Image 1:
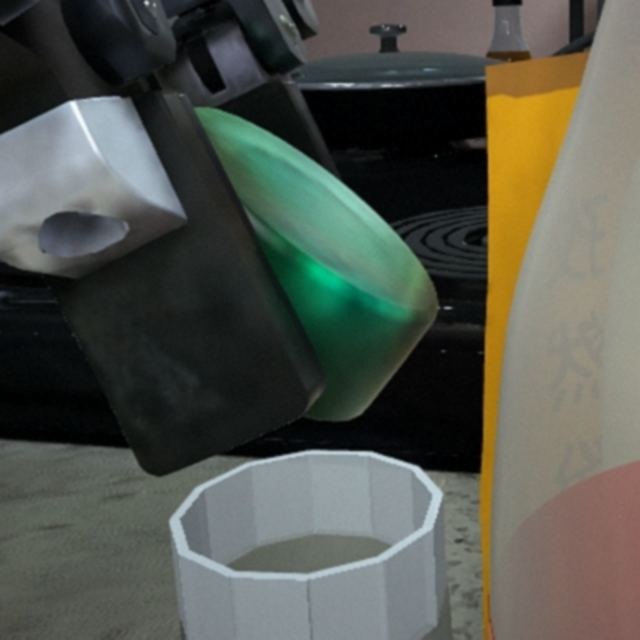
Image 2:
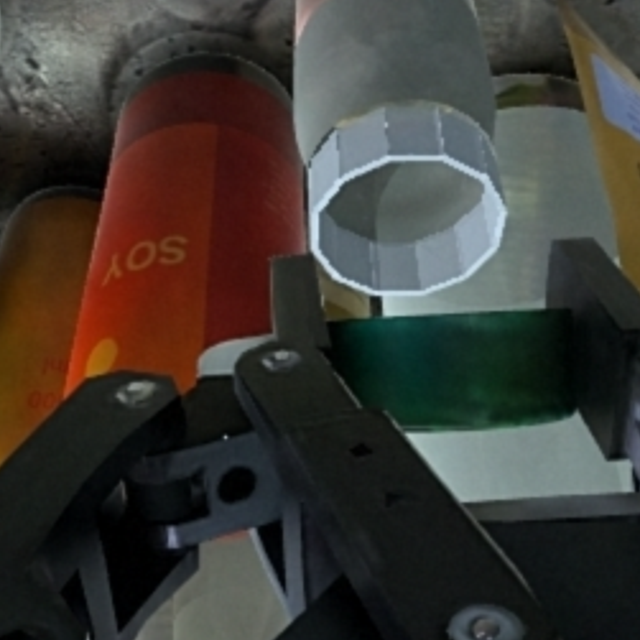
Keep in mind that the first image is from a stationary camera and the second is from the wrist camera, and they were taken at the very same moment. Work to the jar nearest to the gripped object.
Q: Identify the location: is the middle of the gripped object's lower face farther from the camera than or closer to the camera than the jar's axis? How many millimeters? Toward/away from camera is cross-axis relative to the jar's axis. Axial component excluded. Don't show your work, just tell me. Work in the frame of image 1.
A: farther, 4.7 mm
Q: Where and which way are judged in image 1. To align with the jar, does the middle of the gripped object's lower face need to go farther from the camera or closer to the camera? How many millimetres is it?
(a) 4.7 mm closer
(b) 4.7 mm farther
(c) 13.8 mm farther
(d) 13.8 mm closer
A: a
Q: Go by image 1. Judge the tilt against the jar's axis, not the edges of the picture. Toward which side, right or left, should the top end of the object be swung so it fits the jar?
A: left
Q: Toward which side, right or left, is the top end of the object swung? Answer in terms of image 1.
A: right
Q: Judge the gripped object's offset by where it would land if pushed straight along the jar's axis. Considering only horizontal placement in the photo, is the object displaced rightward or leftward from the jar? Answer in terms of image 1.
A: It's displaced leftward.
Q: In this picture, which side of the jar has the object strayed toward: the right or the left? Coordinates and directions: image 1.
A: It has strayed toward the left.
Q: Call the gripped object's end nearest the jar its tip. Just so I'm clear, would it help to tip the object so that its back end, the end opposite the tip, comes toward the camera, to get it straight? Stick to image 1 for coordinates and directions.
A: No
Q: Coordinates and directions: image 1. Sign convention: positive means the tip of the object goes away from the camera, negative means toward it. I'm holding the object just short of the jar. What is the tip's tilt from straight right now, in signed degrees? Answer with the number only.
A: 11
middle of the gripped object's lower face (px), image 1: (241, 310)
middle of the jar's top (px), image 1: (308, 506)
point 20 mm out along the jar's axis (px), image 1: (298, 368)
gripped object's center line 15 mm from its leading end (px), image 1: (307, 223)
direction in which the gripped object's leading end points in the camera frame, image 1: [-0.62, 0.76, 0.19]
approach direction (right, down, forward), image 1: [0.03, 0.97, 0.24]
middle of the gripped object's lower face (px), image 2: (438, 310)
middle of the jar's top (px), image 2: (406, 230)
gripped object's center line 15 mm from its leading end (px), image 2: (444, 402)
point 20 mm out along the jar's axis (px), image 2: (415, 310)
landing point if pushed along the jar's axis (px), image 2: (423, 198)
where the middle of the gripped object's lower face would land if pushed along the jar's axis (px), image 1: (257, 497)
